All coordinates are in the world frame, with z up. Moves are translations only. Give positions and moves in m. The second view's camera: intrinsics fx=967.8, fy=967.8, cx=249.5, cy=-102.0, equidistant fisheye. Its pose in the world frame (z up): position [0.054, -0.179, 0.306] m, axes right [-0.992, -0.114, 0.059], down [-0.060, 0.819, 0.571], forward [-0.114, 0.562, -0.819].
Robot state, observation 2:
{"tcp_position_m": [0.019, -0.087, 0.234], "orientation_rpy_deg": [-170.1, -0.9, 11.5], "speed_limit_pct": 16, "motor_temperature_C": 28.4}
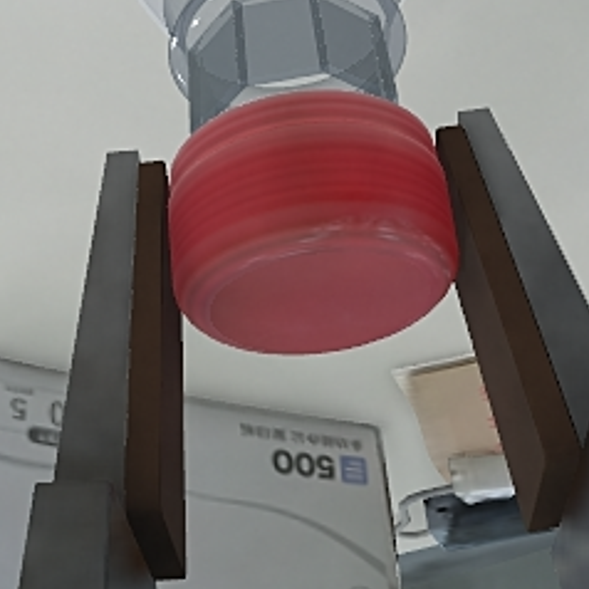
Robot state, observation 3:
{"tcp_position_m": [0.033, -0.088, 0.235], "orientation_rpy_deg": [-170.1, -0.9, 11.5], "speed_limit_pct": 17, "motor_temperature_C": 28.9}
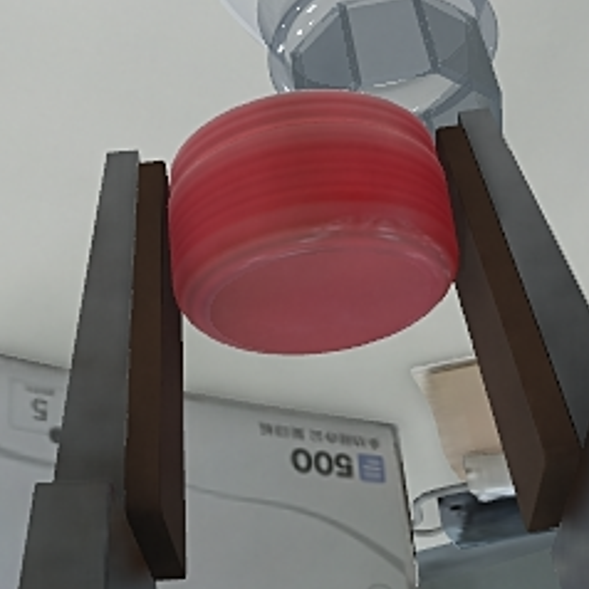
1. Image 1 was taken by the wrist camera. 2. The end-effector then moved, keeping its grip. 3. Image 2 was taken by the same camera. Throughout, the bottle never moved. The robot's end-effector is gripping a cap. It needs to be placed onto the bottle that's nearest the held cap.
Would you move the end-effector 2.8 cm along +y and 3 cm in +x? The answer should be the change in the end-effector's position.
[0.030, 0.028, 0.000]

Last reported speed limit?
17%
